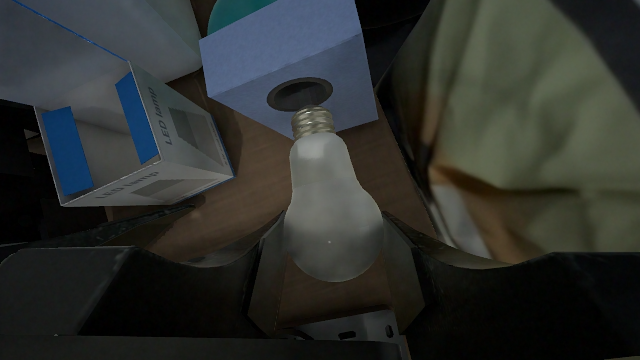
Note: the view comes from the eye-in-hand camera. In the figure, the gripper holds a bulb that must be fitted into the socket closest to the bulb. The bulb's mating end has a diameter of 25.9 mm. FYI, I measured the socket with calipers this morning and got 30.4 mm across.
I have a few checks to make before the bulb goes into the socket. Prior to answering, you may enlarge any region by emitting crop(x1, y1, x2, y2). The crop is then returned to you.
crop(130, 20, 380, 270)
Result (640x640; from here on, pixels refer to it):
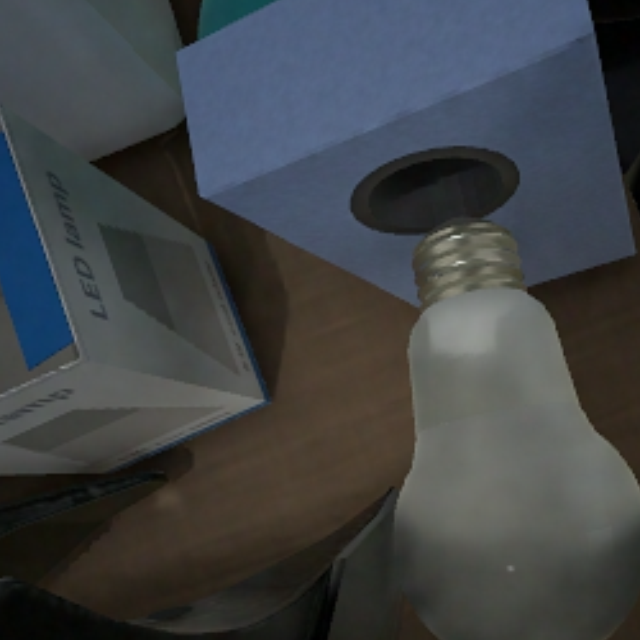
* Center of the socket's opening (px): [436, 196]
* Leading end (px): [458, 224]
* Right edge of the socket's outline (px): [503, 181]
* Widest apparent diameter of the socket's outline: 139 px
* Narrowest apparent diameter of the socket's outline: 66 px
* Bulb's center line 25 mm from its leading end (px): [478, 322]
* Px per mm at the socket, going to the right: 4.5
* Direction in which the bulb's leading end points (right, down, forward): [-0.19, -0.97, 0.13]
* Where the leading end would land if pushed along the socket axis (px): [456, 217]

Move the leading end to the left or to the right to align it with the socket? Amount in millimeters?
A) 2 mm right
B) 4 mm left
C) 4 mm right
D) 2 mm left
B

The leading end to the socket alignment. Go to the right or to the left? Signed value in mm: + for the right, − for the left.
-4

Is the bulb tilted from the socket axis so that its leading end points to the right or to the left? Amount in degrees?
0.7° right

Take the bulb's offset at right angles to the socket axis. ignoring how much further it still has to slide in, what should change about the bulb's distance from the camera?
make it closer
